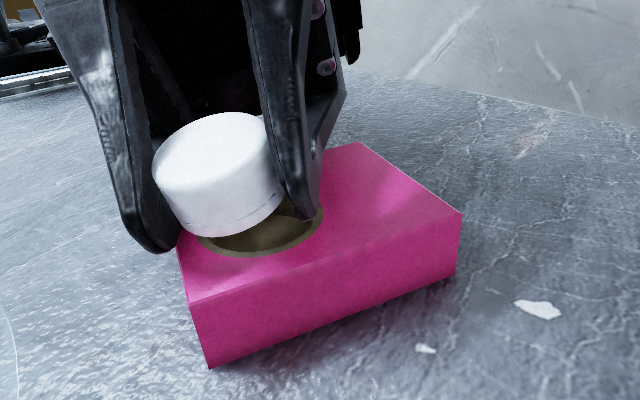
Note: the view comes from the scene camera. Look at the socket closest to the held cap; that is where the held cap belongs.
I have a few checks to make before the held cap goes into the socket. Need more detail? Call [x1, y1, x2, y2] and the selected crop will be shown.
[90, 40, 400, 350]
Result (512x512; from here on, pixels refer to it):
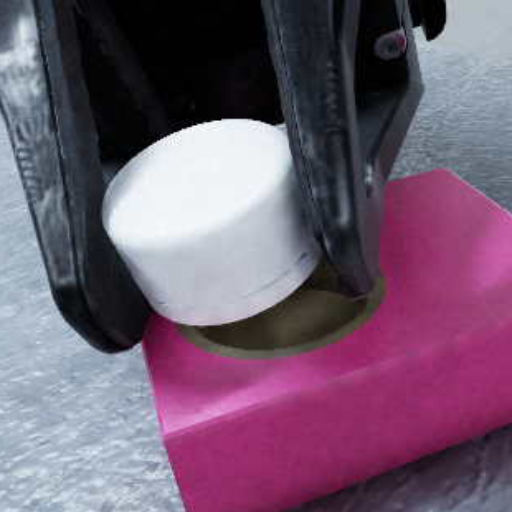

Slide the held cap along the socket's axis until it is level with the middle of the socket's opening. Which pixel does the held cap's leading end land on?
(246, 308)

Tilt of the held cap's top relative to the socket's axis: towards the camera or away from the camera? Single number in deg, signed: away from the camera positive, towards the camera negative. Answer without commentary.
-11

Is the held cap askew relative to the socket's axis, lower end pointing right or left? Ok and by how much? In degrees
10 degrees right

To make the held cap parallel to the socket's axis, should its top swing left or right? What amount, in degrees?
10 degrees right

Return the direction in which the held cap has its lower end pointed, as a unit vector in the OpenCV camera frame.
[0.20, 0.70, 0.68]

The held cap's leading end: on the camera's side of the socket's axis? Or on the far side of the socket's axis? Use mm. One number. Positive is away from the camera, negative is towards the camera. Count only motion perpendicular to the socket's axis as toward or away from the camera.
-2.9

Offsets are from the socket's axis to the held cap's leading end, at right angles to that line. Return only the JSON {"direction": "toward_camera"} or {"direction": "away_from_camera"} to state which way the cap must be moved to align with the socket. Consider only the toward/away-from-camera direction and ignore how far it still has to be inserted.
{"direction": "away_from_camera"}

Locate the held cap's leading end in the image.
(235, 254)

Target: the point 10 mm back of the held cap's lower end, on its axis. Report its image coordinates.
(212, 206)

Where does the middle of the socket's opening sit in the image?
(280, 292)
